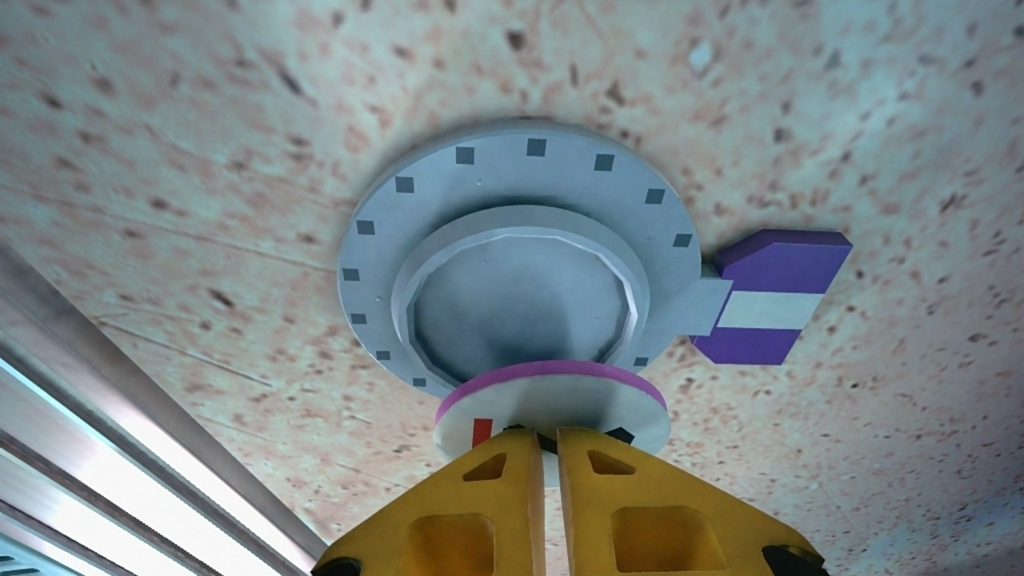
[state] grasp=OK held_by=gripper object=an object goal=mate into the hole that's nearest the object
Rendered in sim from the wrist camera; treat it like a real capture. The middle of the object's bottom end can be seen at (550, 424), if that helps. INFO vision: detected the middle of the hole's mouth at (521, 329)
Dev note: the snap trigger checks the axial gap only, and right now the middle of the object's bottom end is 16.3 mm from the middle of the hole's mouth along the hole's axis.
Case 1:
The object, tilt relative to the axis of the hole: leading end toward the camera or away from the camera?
Toward
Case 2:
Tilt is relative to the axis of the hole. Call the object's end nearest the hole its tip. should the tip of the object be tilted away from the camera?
yes
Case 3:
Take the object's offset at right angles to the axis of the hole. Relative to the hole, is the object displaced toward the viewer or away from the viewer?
Away from the viewer
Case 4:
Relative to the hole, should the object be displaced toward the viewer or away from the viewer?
Toward the viewer
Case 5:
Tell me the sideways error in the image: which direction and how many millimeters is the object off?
Right, 4 mm
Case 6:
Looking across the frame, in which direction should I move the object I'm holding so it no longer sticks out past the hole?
To the left.
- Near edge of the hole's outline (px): (512, 236)
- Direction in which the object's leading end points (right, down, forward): [-0.02, -0.73, 0.68]
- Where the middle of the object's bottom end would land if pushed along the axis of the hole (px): (543, 355)
